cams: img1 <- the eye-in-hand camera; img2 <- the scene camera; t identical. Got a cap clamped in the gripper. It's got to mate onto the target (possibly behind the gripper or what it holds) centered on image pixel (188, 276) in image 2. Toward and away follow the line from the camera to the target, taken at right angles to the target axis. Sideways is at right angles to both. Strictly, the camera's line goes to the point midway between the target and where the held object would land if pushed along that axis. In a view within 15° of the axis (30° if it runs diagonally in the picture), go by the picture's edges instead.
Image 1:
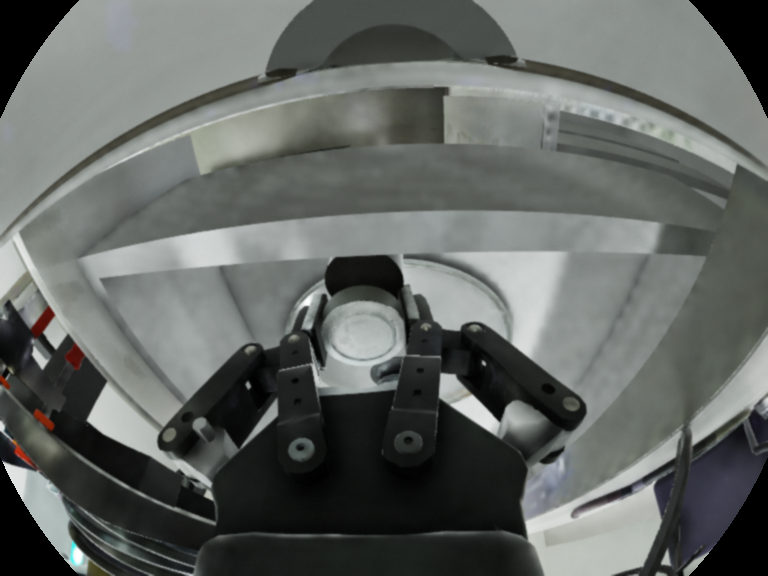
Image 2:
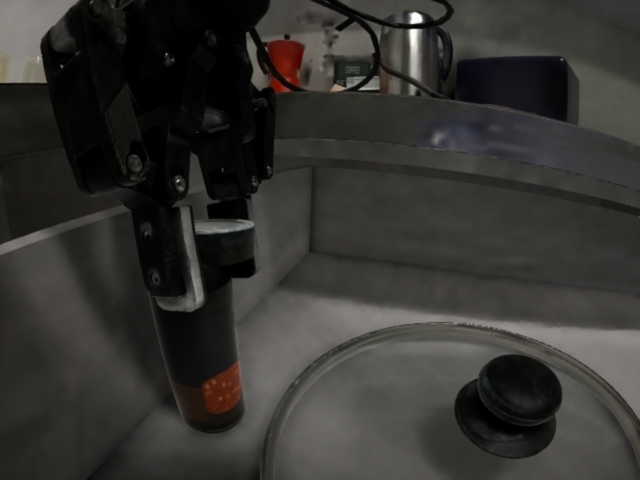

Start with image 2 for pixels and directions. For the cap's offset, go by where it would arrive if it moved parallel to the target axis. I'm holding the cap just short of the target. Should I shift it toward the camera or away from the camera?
I should shift it away from the camera.

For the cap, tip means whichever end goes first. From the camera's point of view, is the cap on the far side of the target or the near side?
The near side

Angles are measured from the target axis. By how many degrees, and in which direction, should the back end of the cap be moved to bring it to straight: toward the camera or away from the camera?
8°, toward the camera

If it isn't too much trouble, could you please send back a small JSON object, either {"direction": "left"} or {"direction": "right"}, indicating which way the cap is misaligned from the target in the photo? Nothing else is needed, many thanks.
{"direction": "right"}

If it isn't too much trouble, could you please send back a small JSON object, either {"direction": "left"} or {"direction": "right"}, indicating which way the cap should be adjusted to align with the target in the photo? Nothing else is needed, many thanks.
{"direction": "left"}

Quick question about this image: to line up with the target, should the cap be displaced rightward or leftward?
It should be displaced leftward.
